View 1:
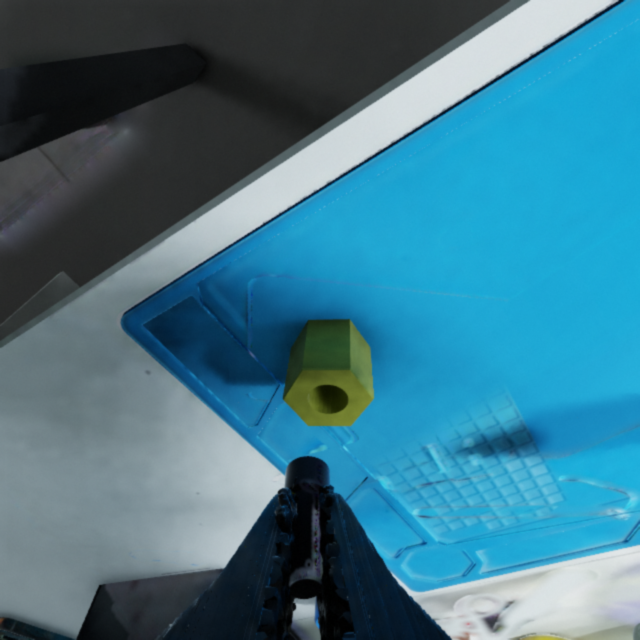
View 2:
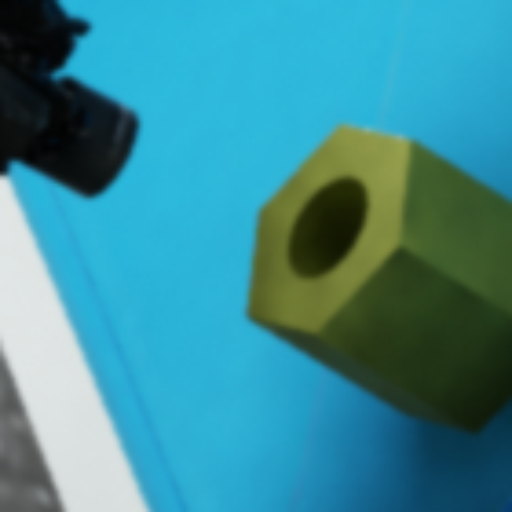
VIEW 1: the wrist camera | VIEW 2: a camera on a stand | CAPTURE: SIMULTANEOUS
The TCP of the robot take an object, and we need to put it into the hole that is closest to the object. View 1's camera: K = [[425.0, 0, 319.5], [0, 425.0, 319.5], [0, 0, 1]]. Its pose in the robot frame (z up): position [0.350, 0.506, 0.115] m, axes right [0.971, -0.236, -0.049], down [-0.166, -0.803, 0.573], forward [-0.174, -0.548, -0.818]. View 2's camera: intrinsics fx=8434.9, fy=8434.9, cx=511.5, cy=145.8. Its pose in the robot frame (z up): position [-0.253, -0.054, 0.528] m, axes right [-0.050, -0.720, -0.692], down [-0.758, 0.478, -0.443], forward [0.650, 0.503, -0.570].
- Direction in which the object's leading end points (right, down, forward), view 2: [0.80, 0.44, 0.42]
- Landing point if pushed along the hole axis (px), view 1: (314, 389)
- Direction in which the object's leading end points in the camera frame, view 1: [-0.02, -0.42, 0.91]

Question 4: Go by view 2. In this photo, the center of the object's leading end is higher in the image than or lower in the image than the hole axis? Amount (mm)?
Lower, 5.5 mm

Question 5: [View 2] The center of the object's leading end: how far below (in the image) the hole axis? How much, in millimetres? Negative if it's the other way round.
5.5
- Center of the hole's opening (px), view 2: (327, 228)
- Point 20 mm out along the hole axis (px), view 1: (325, 455)

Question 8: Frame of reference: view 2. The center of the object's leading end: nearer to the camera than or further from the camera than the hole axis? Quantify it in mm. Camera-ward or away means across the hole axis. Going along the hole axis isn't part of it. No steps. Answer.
Further, 0.7 mm

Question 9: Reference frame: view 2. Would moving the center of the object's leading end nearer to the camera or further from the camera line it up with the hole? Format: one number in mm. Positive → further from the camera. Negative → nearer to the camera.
-0.7

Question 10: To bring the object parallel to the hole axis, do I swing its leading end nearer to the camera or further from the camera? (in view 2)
Further
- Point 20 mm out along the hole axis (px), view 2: (193, 144)
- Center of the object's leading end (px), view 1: (307, 472)
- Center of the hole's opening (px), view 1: (327, 399)
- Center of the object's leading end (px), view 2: (109, 153)
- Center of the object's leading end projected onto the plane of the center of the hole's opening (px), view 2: (297, 269)
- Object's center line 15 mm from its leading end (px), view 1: (306, 527)
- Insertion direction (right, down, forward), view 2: [0.69, 0.44, 0.57]

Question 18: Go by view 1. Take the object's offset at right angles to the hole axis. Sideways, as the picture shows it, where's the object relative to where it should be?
Too far left

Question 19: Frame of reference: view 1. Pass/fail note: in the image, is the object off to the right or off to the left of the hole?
Off to the left

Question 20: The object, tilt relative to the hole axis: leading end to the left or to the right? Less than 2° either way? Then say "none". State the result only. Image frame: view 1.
Left
